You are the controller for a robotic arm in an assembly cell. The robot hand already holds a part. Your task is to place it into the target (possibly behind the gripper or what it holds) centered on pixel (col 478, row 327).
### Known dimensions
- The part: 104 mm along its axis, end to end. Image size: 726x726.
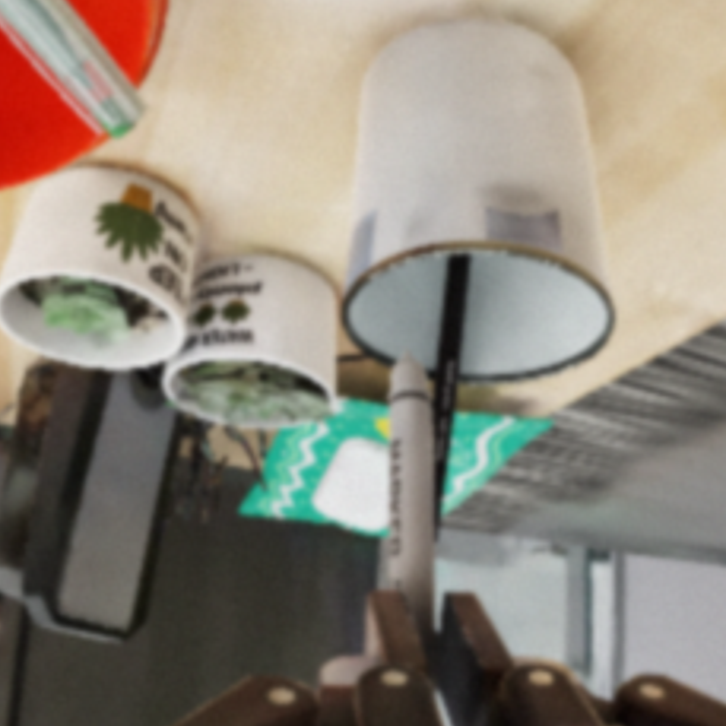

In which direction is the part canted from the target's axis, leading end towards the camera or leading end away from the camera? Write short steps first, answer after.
If it were straight, the part would be seen about 62° from end-on
It's seen about 53° from end-on
Its back end leans 62 - 53 = 9° towards the camera, so its leading end points away from the camera
So: Away

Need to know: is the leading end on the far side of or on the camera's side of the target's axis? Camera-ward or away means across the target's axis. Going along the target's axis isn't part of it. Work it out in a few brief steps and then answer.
Leading end at (407, 348), target at (478, 327)
Gap along the axis ≈ 9.2 mm
Pushed straight in, it lands at (408, 318)
Its miss has a component of 7.5 px towards the camera
Scale that way ≈ 1.86 px/mm
Offset = 7.5 / 1.86 = 4.0 mm
So: Camera's side

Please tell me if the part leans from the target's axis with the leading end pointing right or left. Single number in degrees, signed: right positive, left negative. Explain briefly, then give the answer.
Leading end at (407, 348)
50 mm back along its center line: (413, 524)
If it were straight, that would be at (398, 535)
The difference has a component of 15.6 px right
At about 4.26 px/mm, that's 15.6 / 4.26 = 3.7 mm
Its back end leans asin(3.7 / 50) = 4° that way, so its leading end points left
So: -4

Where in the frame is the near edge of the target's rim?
(484, 252)

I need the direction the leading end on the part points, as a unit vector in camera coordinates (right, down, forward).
[0.03, -0.92, 0.39]

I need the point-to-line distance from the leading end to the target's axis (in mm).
19.3
